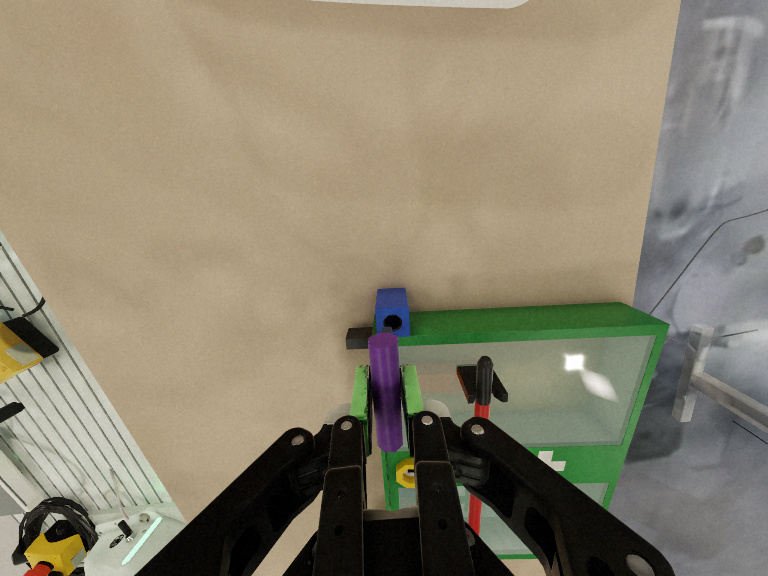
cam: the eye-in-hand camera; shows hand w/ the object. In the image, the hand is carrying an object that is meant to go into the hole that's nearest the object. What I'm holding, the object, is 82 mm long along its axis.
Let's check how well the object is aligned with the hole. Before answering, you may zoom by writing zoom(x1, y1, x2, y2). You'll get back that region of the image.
zoom(320, 290, 420, 390)
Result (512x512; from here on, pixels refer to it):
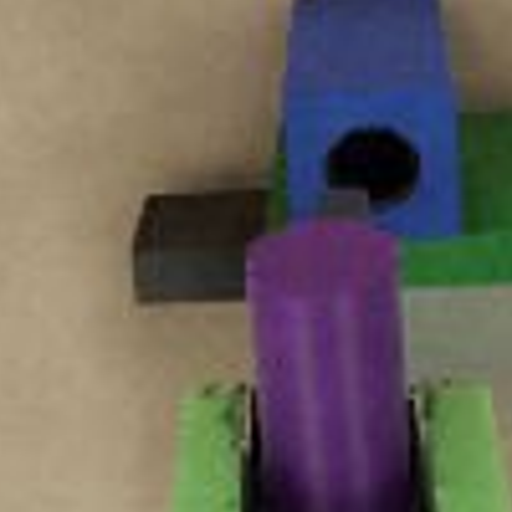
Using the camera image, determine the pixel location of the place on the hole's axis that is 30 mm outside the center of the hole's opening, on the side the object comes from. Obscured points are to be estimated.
(375, 265)
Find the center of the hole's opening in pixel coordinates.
(372, 169)
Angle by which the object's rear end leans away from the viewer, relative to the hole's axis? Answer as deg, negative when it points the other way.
0
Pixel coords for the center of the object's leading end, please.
(343, 205)
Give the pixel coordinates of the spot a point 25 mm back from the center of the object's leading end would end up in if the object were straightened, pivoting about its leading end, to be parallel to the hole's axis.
(342, 290)
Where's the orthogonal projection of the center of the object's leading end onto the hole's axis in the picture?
(373, 190)
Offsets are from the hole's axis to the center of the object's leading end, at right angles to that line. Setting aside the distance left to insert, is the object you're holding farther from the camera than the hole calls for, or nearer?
Farther
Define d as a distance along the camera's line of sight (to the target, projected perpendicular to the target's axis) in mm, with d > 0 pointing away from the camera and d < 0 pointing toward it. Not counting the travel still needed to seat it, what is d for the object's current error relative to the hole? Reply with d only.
2.5
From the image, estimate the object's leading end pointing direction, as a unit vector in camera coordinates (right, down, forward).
[0.01, -0.32, 0.95]
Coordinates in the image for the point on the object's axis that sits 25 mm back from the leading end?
(343, 288)
